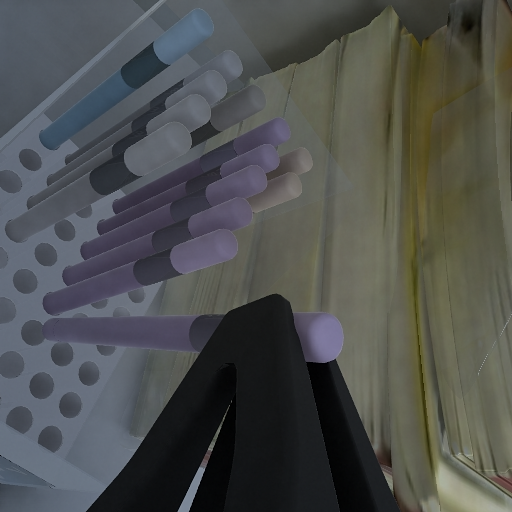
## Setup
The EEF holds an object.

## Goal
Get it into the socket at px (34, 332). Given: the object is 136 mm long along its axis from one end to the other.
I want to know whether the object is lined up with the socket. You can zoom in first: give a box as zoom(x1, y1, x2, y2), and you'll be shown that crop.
zoom(0, 260, 130, 390)
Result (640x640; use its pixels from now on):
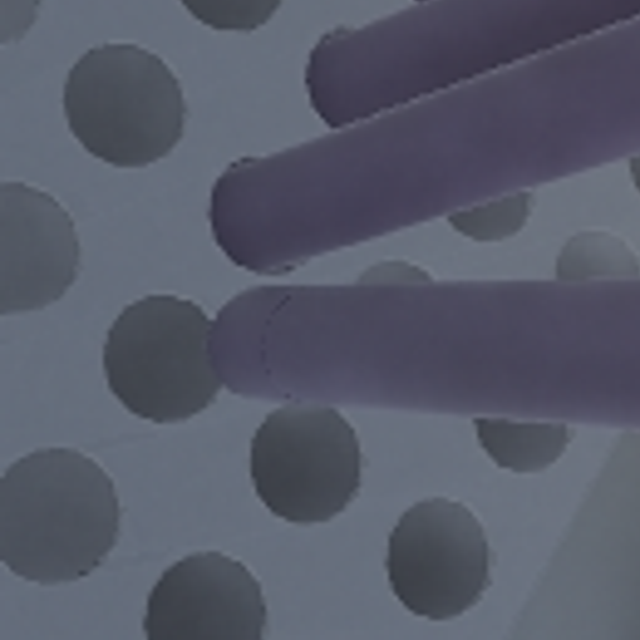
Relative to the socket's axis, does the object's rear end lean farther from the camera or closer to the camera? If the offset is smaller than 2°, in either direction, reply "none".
closer
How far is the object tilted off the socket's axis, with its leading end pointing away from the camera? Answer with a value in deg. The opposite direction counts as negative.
10.1
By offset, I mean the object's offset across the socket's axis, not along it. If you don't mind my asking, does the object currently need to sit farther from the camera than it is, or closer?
closer
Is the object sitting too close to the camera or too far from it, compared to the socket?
Too far
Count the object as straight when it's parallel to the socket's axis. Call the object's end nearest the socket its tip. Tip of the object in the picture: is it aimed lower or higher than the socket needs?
higher
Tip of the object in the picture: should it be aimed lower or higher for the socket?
lower
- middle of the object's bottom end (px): (258, 343)
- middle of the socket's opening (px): (168, 357)
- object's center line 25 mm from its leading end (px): (387, 346)
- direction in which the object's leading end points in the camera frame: [-0.65, 0.10, 0.75]
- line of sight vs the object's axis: 19.2°
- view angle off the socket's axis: 26.5°
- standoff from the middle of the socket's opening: 3.3 mm
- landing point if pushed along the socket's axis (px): (236, 349)
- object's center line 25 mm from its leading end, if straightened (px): (437, 292)
